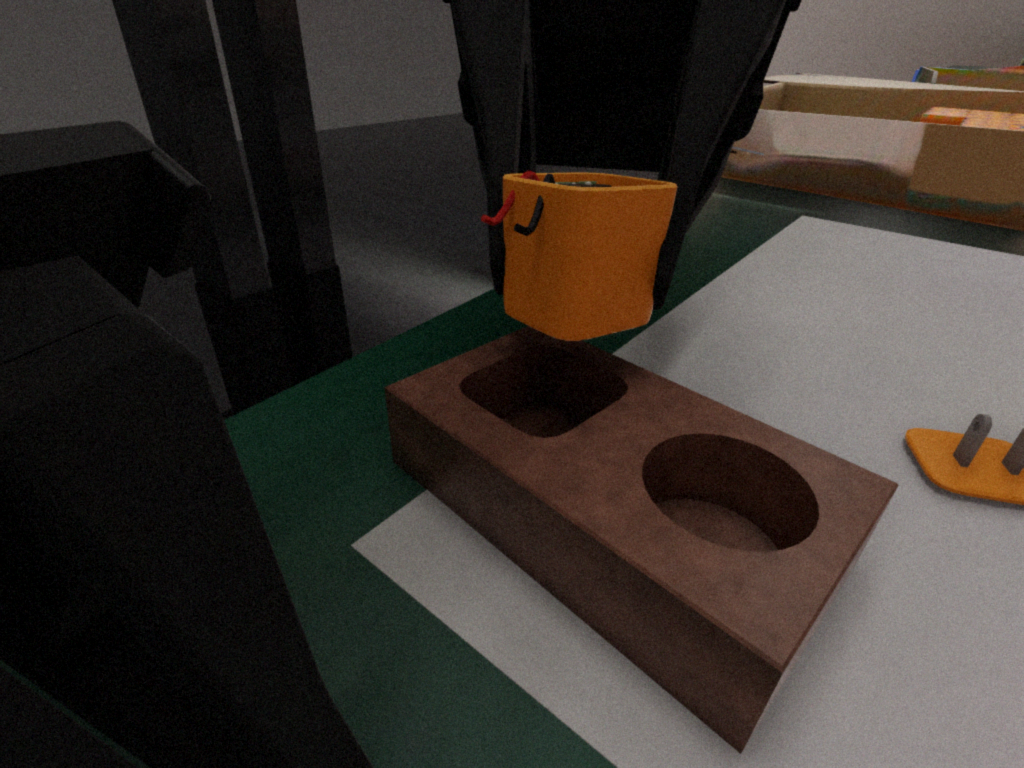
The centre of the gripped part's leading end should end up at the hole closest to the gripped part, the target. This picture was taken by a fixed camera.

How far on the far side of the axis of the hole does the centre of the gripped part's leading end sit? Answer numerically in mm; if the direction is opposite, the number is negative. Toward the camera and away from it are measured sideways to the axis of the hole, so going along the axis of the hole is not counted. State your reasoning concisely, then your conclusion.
Bottom at (575, 318), hole at (544, 385)
Gap along the axis ≈ 17.0 mm
Pushed straight in, it lands at (570, 374)
Its miss has a component of 13.3 px away from the camera
Scale that way ≈ 1.94 px/mm
Offset = 13.3 / 1.94 = 6.9 mm
Answer: 6.9

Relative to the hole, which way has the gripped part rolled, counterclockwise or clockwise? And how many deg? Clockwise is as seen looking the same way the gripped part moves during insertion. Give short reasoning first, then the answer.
Across its bottom, its midline runs from (527, 328) to (618, 309)
Matched to the hole, that would run from (534, 331) to (611, 307)
So it's rolled about 9° clockwise
Answer: clockwise, 9°

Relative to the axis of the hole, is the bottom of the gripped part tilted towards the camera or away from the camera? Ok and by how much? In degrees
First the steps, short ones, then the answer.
Bottom at (575, 318)
30 mm back along its center line: (587, 197)
If it were straight, that would be at (587, 200)
The difference has a component of 3.9 px away from the camera
At about 1.06 px/mm, that's 3.9 / 1.06 = 3.7 mm
Its back end leans asin(3.7 / 30) = 7° that way, so its bottom points towards the camera
Answer: towards, 7°

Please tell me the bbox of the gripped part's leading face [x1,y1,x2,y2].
[505, 298, 647, 343]
